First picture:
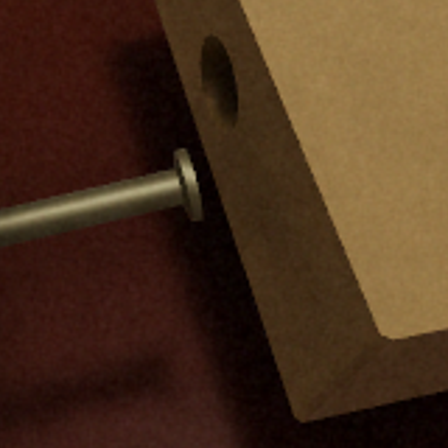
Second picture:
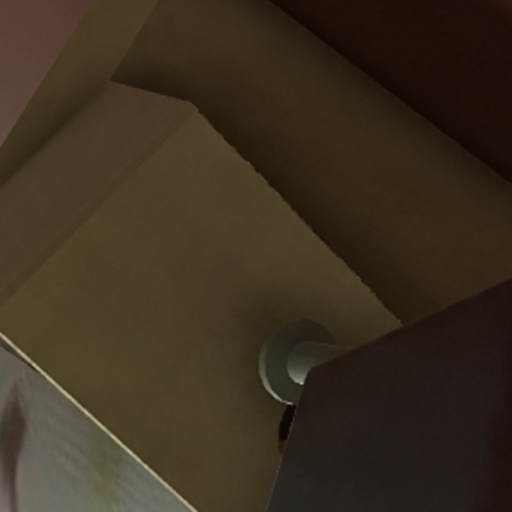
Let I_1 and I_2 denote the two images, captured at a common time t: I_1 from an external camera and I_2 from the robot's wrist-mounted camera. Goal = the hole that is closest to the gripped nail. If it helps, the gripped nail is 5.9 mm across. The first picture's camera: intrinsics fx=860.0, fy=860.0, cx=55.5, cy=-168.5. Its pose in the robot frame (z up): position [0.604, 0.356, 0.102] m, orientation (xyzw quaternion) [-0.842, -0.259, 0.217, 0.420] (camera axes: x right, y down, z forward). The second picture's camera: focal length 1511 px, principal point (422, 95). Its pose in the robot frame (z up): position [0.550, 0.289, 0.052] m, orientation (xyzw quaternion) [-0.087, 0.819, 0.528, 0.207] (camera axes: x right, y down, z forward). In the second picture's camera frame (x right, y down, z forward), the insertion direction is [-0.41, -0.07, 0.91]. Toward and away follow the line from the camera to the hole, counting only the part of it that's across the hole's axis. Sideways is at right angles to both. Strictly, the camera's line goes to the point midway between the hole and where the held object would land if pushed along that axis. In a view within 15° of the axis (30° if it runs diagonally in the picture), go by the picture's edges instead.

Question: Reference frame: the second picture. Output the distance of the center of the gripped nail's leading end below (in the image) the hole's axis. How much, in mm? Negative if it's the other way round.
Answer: -7.0
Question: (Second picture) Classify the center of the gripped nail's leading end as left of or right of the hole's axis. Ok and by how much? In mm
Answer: 4.8 mm left
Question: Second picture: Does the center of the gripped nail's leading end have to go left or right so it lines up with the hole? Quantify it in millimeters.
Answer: 4.8 mm right
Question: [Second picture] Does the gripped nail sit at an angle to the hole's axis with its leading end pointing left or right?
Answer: left
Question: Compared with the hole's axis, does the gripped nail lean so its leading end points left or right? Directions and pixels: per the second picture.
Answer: left
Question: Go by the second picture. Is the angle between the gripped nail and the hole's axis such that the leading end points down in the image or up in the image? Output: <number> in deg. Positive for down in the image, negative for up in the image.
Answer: +7
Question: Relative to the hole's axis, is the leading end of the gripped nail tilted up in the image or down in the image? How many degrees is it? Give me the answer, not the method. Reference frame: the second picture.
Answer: 7° down
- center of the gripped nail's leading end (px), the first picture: (192, 183)
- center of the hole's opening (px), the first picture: (218, 83)
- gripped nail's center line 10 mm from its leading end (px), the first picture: (82, 209)
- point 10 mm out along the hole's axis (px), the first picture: (117, 96)
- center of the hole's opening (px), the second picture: (335, 431)
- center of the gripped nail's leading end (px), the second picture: (296, 361)
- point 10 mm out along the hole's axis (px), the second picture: (387, 470)
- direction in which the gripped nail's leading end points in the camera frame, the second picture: [-0.54, 0.07, 0.84]
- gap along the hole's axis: 5.0 mm
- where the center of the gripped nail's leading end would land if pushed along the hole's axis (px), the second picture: (273, 345)
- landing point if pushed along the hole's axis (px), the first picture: (245, 174)
